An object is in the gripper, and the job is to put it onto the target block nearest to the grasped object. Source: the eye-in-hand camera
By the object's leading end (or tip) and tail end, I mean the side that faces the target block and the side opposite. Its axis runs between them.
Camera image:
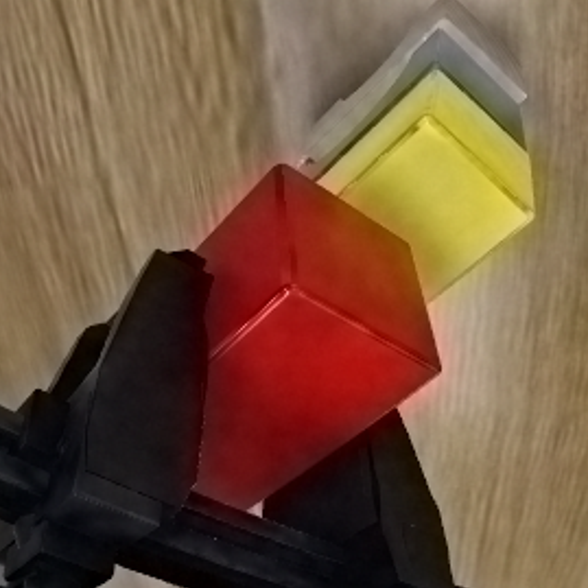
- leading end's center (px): x=241, y=306
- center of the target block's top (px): x=372, y=263
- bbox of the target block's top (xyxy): [222, 108, 540, 385]
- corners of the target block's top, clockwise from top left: x=222, y=300, x=427, y=108, x=540, y=219, x=325, y=385
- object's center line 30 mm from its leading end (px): x=241, y=434
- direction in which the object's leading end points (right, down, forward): [0.02, -0.59, 0.81]
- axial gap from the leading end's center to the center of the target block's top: 14 mm
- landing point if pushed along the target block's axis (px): x=260, y=267
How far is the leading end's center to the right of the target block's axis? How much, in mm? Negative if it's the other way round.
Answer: -21
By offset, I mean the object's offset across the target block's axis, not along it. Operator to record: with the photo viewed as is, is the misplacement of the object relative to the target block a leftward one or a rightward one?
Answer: Leftward
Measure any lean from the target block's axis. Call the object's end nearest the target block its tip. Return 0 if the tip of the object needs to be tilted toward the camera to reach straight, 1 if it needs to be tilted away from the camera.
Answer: 1
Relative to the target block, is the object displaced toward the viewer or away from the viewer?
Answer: Away from the viewer
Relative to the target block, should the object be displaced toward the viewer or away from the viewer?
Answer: Toward the viewer
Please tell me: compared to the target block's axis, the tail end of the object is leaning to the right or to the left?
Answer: right
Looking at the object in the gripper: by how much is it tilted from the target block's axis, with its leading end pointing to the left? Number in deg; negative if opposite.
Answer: 17
